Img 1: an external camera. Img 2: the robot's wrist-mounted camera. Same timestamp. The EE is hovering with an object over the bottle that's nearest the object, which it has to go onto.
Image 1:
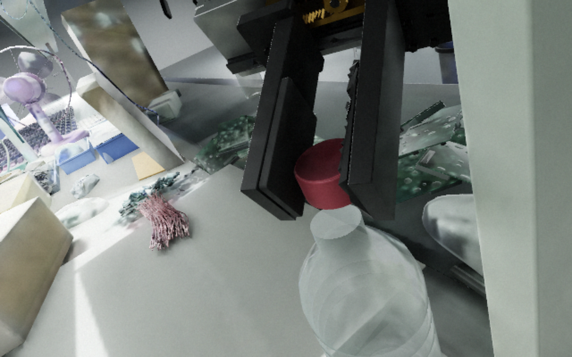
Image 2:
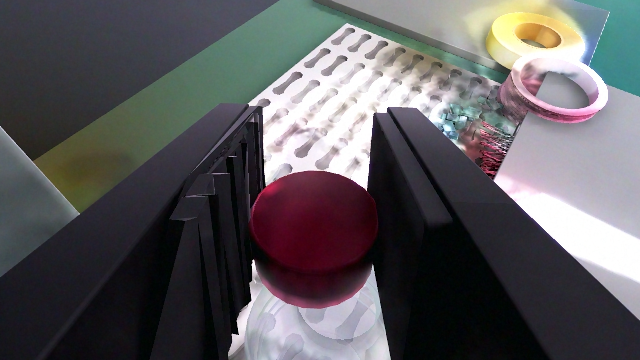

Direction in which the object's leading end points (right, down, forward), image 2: [-0.02, 0.69, 0.72]
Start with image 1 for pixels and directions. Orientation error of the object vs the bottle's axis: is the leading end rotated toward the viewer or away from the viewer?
Away
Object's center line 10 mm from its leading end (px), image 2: (314, 226)
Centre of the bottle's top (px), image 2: (339, 293)
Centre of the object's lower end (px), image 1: (337, 186)
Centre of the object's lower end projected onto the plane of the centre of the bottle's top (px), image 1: (349, 223)
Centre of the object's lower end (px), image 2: (314, 254)
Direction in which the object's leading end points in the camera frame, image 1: [0.38, 0.73, 0.56]
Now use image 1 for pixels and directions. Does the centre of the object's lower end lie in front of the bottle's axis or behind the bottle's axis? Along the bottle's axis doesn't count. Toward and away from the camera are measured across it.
In front
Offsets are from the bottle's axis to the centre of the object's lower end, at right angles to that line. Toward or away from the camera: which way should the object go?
Away from the camera
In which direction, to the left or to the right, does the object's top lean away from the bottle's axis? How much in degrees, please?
Left, 3°
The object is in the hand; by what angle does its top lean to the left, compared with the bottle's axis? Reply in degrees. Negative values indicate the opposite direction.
3
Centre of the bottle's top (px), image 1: (335, 220)
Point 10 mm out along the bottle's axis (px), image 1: (328, 201)
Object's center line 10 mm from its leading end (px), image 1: (329, 166)
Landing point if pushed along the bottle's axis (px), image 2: (313, 285)
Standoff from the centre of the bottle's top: 1.83 cm
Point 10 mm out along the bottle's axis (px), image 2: (342, 278)
